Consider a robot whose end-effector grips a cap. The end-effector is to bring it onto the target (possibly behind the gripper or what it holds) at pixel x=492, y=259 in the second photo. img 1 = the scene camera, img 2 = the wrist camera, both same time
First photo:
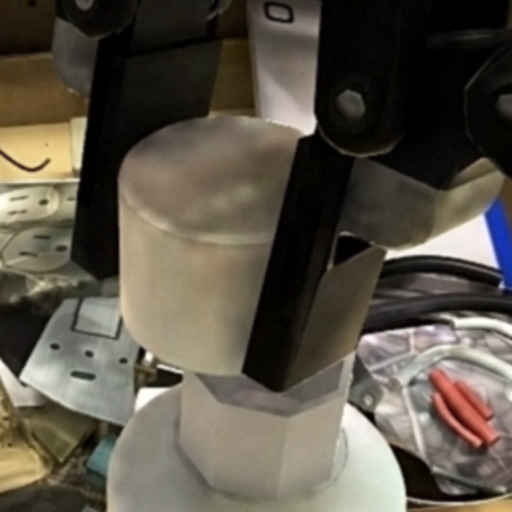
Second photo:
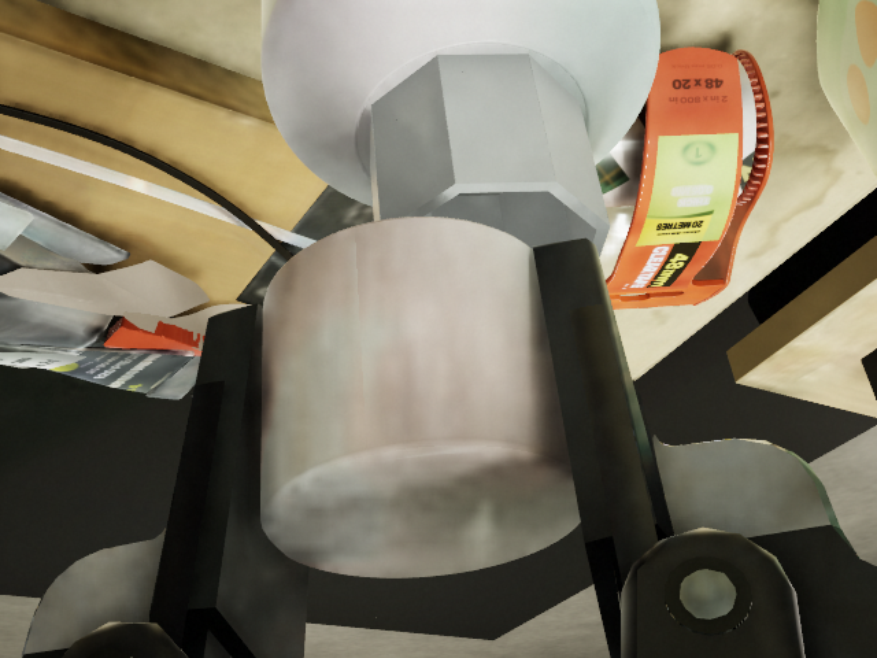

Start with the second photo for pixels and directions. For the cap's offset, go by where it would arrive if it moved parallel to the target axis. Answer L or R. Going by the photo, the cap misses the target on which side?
L
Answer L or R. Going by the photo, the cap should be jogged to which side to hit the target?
R
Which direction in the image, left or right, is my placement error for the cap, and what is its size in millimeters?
Left, 9.9 mm
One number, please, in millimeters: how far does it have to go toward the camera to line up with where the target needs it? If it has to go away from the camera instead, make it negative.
+1.6 mm
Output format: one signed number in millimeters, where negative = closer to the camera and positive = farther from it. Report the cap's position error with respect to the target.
1.6
